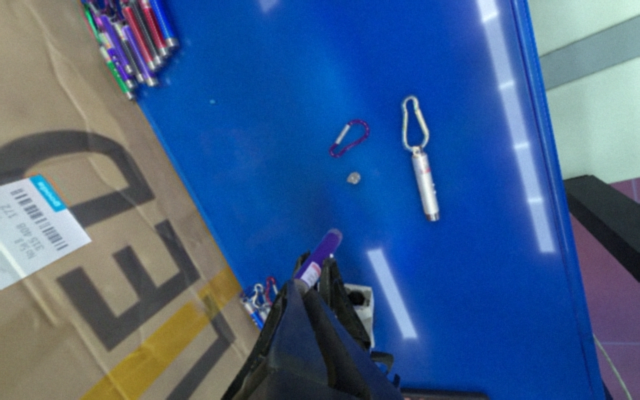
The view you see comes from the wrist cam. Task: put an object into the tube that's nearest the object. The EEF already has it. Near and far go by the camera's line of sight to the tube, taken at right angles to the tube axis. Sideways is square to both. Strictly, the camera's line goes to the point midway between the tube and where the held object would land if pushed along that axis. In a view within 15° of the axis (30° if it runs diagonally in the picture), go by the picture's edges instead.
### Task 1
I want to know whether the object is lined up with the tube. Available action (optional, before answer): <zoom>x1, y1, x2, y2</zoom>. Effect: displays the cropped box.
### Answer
<zoom>260, 230, 360, 330</zoom>
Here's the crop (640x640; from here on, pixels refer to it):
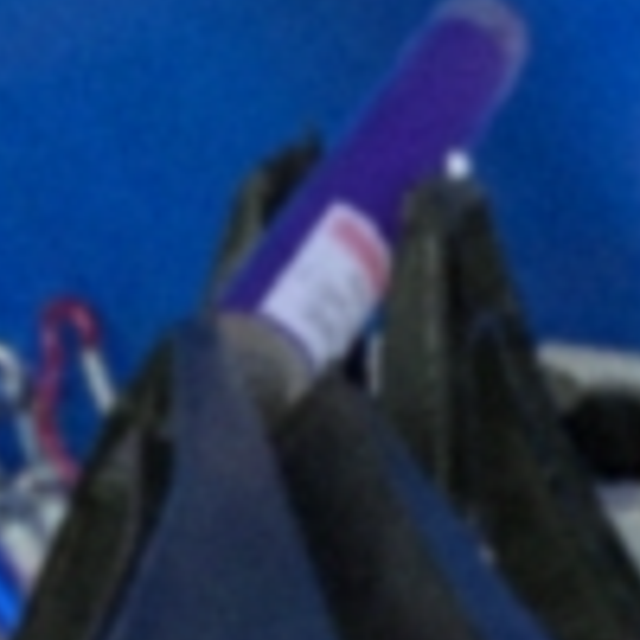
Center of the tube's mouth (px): [252, 366]
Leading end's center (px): [239, 383]
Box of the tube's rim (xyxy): [200, 317, 306, 413]
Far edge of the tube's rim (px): [231, 398]
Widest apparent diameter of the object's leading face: 97 px
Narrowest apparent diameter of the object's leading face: 72 px
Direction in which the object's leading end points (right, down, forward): [-0.05, -0.44, 0.90]
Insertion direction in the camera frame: [0.38, -0.39, 0.84]
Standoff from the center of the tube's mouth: 2 mm
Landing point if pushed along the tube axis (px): [251, 366]
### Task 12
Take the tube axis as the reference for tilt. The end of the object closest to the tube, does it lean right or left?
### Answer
It leans left.
